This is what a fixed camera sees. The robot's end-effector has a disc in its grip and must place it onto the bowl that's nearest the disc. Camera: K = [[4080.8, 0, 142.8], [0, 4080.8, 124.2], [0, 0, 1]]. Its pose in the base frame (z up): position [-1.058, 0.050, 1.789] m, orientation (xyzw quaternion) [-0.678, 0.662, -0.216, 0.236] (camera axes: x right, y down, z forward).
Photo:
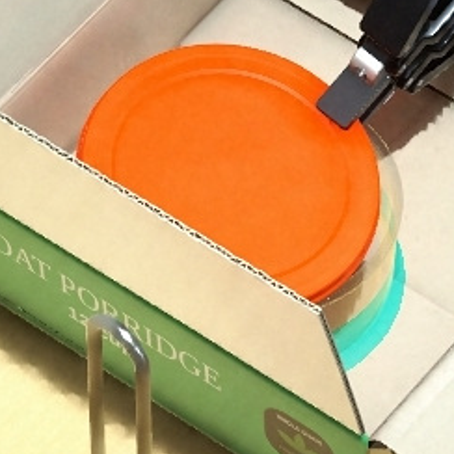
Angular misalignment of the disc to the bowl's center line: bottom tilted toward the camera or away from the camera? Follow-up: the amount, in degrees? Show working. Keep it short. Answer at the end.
Bottom at (228, 182)
10 mm back along its center line: (231, 173)
If it were straight, that would be at (228, 170)
The difference has a component of 1.9 px toward the camera
At about 1.56 px/mm, that's 1.9 / 1.56 = 1.2 mm
Its top leans asin(1.2 / 10) = 7° that way, so its bottom points away from the camera
Answer: Away, 7°
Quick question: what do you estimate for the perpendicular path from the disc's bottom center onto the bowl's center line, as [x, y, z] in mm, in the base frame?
[6.2, -16.3, 0.0]
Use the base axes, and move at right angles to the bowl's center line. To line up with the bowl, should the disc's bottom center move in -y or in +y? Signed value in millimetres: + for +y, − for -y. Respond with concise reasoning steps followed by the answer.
Move right ≈ 16.4 mm, along [0.01, -1.00, 0.00]
Move away from the camera ≈ 6.0 mm, along [1.00, 0.01, 0.00]
y: 16.4 × -1.0 + 6.0 × 0.01 = -16.3 mm
Answer: -16.3
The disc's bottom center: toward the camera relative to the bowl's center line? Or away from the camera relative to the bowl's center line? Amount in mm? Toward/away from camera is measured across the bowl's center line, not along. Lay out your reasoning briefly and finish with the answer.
Bottom at (228, 182), bowl at (260, 195)
Gap along the axis ≈ 19.0 mm
Pushed straight on, it lands at (228, 204)
Its miss has a component of 9.3 px toward the camera
Scale that way ≈ 1.55 px/mm
Offset = 9.3 / 1.55 = 6.0 mm
Answer: Toward, 6.0 mm
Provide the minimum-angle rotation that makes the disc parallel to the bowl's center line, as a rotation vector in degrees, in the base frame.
[-10, 7, 0]
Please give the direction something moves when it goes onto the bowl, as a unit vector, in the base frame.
[0.00, 0.00, -1.00]
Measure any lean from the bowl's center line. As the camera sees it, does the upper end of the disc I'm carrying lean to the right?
Yes
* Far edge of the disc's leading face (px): (232, 50)
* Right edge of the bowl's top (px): (403, 195)
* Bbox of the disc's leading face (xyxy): [75, 49, 380, 320]
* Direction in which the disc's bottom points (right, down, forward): [-0.16, 0.49, 0.86]
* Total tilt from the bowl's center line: 13°
